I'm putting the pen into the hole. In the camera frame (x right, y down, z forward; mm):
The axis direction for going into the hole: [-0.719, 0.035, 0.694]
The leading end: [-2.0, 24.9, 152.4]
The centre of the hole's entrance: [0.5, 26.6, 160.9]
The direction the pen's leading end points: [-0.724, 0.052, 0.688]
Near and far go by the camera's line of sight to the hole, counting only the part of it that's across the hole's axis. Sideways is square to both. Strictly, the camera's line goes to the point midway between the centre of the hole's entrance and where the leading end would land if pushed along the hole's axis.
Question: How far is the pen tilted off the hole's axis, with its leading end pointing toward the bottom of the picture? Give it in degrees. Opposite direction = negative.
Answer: 1.0
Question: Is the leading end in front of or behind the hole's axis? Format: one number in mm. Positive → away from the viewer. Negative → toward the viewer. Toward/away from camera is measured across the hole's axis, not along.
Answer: -8.0
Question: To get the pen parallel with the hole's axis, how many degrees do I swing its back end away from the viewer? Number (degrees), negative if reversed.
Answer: -0.3
